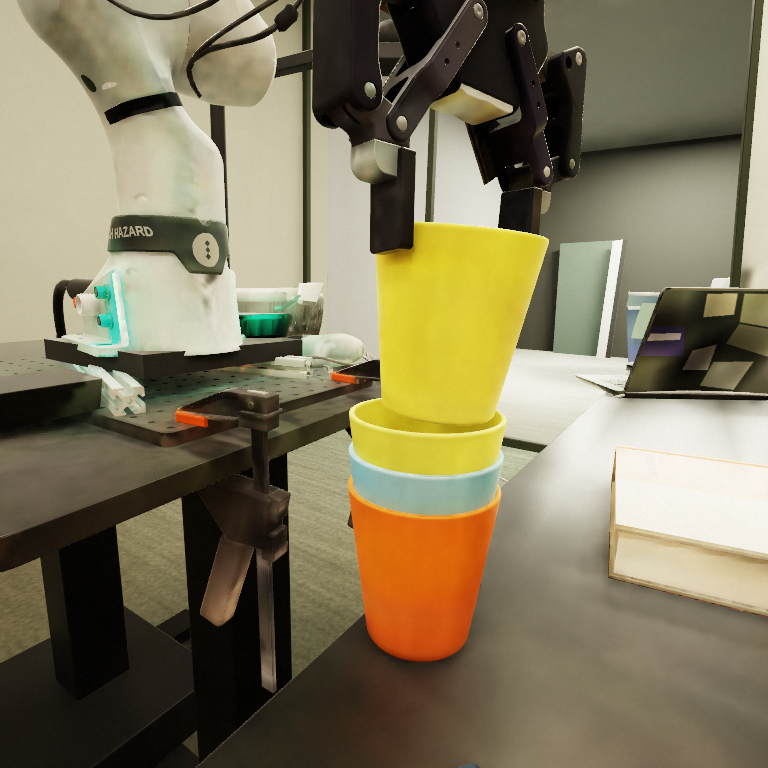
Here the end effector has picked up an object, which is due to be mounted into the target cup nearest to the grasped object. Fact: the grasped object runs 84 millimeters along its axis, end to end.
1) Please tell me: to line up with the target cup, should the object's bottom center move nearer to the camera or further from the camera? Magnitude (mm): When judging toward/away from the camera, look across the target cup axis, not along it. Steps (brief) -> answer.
Bottom at (437, 408), target cup at (426, 412)
Gap along the axis ≈ 3.0 mm
Pushed straight in, it lands at (436, 414)
Its miss has a component of 1.8 px nearer to the camera
Scale that way ≈ 0.48 px/mm
Offset = 1.8 / 0.48 = 3.8 mm
Answer: Further, 3.8 mm
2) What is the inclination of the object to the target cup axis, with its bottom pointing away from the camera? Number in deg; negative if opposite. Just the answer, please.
2
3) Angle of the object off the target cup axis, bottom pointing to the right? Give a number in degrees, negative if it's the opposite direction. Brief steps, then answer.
Bottom at (437, 408)
50 mm back along its center line: (449, 307)
If it were straight, that would be at (442, 307)
The difference has a component of 7.6 px to the right
At about 2.12 px/mm, that's 7.6 / 2.12 = 3.6 mm
Its tail end leans asin(3.6 / 50) = 4° that way, so its bottom points to the left
Answer: -4
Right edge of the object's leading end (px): (493, 415)
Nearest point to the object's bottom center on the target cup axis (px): (427, 406)
